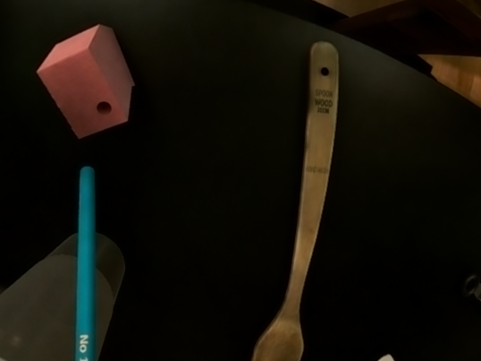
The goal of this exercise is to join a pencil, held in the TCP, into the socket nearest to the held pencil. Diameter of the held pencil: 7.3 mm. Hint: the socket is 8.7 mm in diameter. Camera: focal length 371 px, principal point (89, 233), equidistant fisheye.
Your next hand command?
Tilt the pencil's tail end 9° left and 5° toward the camera, pivoting on its leading end. Shift the pencil 0.7 mm right and 15.2 mm toward the camera. Then push it straight in.
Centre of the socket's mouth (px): (104, 108)
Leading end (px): (87, 170)
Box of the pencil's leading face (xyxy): [80, 165, 94, 175]
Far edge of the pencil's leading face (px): (86, 175)
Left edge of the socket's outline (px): (96, 106)
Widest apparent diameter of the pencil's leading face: 14 px
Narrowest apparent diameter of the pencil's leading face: 10 px
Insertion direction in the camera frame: [0.14, -0.72, 0.68]
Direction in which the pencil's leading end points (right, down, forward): [0.00, -0.80, 0.60]
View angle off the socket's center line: 28°
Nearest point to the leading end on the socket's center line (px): (94, 147)
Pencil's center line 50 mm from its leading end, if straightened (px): (69, 244)
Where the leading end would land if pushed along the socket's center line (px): (97, 129)
